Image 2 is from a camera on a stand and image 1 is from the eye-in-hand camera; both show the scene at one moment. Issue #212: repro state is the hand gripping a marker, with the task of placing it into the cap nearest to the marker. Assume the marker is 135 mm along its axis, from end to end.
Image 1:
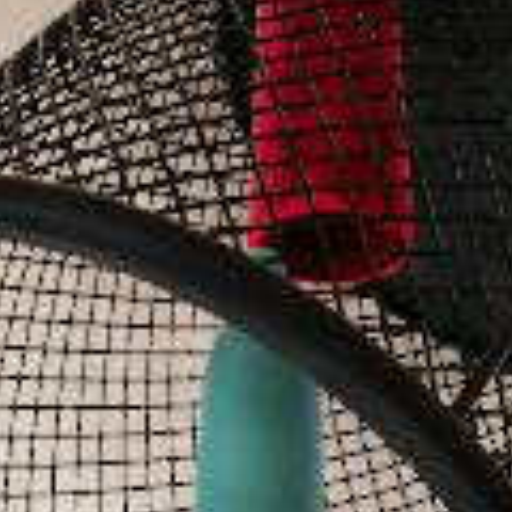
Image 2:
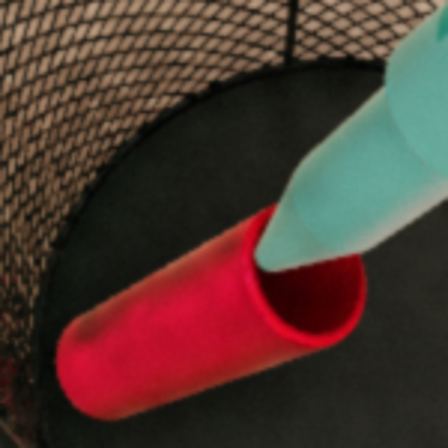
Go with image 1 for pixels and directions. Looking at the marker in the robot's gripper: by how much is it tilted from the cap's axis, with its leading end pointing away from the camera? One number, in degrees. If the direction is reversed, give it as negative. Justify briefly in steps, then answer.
Leading end at x=263, y=254
20 mm back along its center line: x=261, y=422
If it were straight, that would be at x=262, y=437
The difference has a component of 12.4 px toward the camera
At about 4.55 px/mm, that's 12.4 / 4.55 = 2.7 mm
Its rear end leans asin(2.7 / 20) = 8° that way, so its leading end points away from the camera
So: +8
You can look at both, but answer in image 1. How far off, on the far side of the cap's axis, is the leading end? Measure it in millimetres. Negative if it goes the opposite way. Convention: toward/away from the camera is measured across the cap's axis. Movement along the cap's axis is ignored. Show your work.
Image 1: leading end at x=263, y=254, cap at x=330, y=248
Image 2: leading end at x=266, y=259, cap at x=308, y=272
Let g be the gap along the axis, d the offset away from image 1's camera, and s the offset to the right in image 1
s ≈ -6.5 mm
In image 1 it looks 0.6 mm out along the axis: 0.86 g + 0.51 d + 0.01 s = 0.6
In image 2 it looks -3.0 mm across the axis (down is positive): 0.97 d - 0.24 s = -3.0
Solving: g = 3.6 mm, d = -4.7 mm
So: -4.7
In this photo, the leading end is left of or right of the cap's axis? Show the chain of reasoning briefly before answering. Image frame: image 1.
Leading end at x=263, y=254, cap at x=330, y=248
Gap along the axis ≈ 3.5 mm
Pushed straight in, it lands at x=263, y=223
Its miss has a component of 66.7 px left
Scale that way ≈ 10.26 px/mm
Offset = 66.7 / 10.26 = 6.5 mm
So: Left
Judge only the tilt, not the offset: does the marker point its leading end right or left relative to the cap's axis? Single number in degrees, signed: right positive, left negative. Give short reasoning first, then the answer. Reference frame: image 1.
Leading end at x=263, y=254
20 mm back along its center line: x=261, y=422
If it were straight, that would be at x=262, y=437
The difference has a component of 0.9 px left
At about 10.88 px/mm, that's 0.9 / 10.88 = 0.1 mm
Its rear end leans asin(0.1 / 20) = 0° that way
So: 0
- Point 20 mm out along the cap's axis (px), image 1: x=331, y=425
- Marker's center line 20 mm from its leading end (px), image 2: x=368, y=179
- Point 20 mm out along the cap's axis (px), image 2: x=426, y=218
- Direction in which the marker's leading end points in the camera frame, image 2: [-0.54, 0.45, 0.71]
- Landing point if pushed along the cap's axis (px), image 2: x=247, y=268
